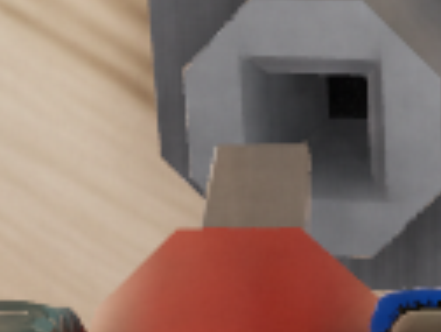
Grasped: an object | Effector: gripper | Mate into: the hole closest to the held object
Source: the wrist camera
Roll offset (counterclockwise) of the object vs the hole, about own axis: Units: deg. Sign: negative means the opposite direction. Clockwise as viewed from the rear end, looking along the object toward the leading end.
-2
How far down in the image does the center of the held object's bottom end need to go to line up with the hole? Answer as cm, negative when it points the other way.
-0.01
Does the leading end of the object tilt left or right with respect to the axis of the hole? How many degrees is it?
16° left
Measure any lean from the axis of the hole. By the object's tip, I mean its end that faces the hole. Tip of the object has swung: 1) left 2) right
1
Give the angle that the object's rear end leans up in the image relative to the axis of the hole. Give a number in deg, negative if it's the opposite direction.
-2
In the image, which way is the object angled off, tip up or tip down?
Tip up
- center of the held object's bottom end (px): (264, 180)
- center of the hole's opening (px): (313, 129)
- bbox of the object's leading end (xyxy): [218, 138, 308, 221]
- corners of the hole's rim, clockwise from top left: (244, 61), (375, 65), (381, 196), (252, 190)
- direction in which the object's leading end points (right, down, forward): [-0.04, -0.38, 0.93]
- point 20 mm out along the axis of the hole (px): (241, 197)
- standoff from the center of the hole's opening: 1.48 cm
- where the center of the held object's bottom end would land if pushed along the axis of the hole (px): (315, 131)
